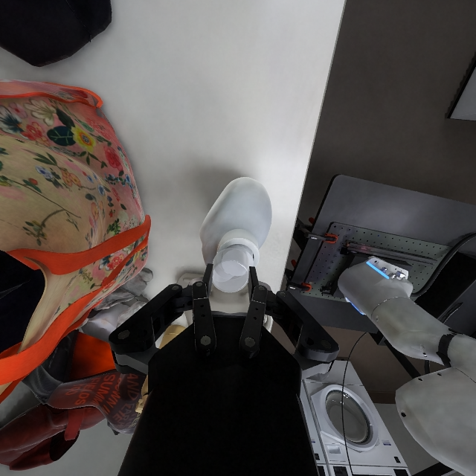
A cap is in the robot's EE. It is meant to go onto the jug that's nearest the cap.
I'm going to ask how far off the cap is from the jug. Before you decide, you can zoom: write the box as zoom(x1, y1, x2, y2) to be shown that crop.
zoom(170, 200, 270, 300)
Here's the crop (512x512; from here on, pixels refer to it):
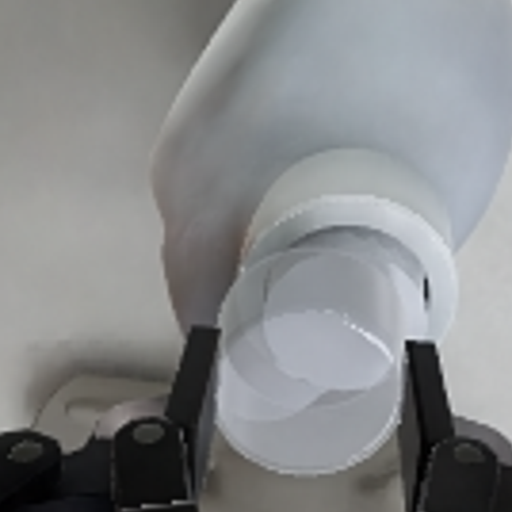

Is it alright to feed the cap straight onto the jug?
Not yet. Swing the cap's rear end 2 deg to the far side, pivoting on its leading end. Move the cap 7.8 mm right. Then push it straight on.

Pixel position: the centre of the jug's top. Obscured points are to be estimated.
(345, 323)

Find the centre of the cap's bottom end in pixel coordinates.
(312, 331)

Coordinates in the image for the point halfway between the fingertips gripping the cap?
(309, 368)

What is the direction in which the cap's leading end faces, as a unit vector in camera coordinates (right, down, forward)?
[-0.01, -0.39, 0.92]

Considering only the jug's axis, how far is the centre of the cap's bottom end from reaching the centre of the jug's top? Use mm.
3.3 mm

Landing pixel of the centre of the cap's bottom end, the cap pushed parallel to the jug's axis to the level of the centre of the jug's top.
(312, 323)

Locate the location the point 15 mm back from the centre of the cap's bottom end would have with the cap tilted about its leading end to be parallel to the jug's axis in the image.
(309, 369)
